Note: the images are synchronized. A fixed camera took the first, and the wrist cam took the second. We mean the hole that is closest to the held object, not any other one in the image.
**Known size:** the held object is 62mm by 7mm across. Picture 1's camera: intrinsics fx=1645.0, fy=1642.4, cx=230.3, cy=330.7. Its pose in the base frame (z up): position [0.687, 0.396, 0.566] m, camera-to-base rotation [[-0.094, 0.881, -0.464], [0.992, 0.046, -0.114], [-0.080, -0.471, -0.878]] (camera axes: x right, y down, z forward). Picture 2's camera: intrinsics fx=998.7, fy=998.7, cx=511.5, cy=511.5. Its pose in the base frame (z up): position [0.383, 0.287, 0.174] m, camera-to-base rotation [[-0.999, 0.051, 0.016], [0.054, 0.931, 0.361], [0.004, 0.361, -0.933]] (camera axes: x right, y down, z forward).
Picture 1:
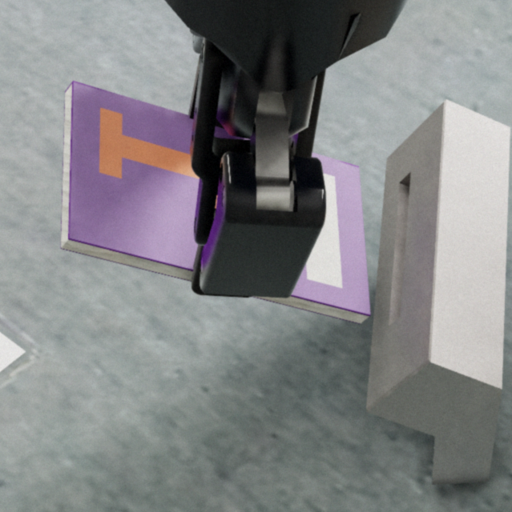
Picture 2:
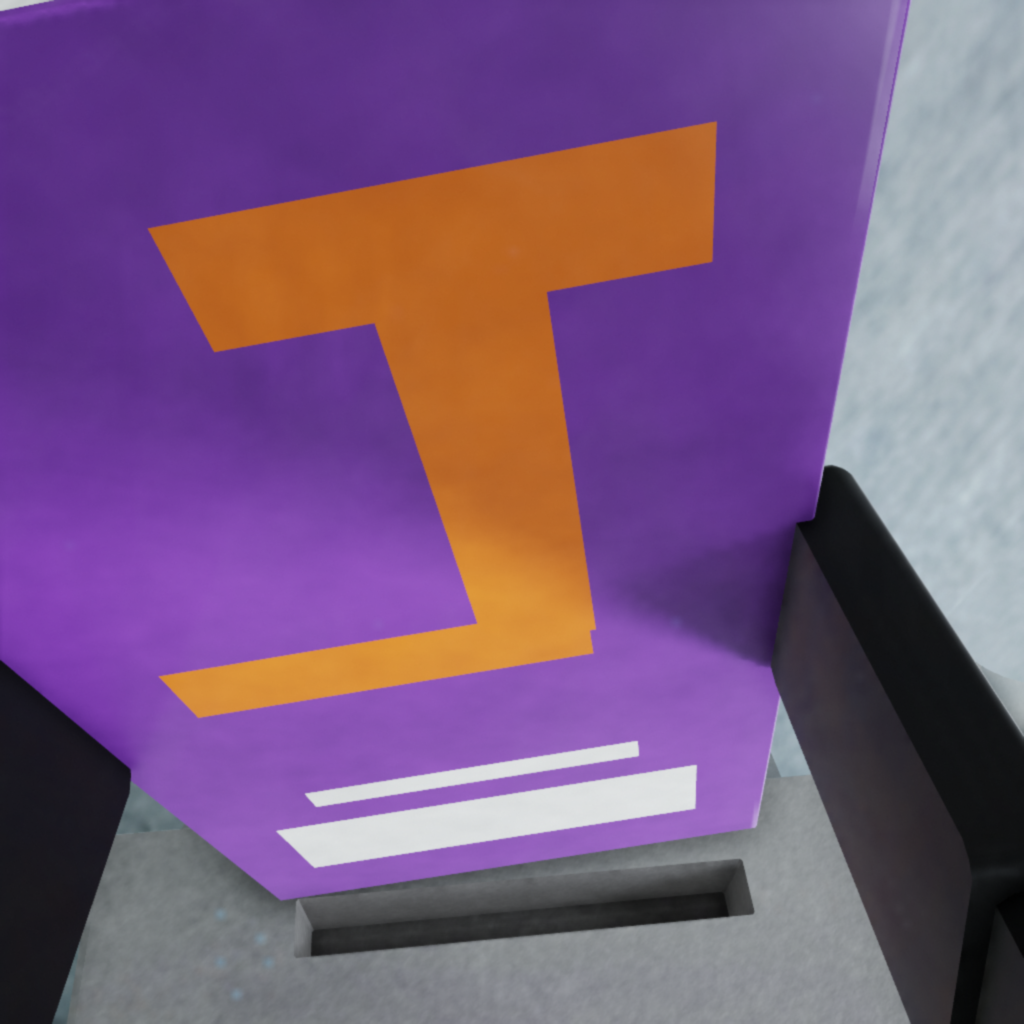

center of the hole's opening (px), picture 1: x=399, y=246
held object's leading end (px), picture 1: x=359, y=243
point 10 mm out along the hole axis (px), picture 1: x=375, y=237
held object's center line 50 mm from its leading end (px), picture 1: x=235, y=209
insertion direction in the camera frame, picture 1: [0.89, 0.33, 0.32]
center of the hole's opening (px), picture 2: x=525, y=906
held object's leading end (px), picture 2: x=512, y=837
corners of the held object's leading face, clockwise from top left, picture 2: x=280, y=847, x=743, y=775, x=757, y=828, x=279, y=901
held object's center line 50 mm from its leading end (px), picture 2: x=435, y=664
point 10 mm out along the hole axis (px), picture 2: x=526, y=882
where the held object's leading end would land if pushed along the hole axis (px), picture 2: x=511, y=872
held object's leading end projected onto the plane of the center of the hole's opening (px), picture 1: x=392, y=256
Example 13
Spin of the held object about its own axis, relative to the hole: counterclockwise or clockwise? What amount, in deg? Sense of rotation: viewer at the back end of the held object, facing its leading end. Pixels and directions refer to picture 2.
counterclockwise, 1°
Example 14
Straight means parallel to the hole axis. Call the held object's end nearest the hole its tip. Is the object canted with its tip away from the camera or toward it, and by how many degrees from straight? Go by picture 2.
Tip away from the camera, 3°
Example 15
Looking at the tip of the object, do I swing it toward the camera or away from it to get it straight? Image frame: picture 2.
Toward
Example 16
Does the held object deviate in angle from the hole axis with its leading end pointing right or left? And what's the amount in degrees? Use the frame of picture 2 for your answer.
right, 8°
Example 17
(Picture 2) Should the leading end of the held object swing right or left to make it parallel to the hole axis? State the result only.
left
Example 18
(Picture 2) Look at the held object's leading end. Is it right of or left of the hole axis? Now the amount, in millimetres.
left, 2.1 mm
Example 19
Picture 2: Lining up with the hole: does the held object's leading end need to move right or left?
right
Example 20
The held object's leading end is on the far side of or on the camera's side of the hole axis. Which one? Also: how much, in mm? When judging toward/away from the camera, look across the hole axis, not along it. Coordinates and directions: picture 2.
far side, 4.5 mm
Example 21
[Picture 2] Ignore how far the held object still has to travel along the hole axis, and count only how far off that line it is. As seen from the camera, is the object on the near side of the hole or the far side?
far
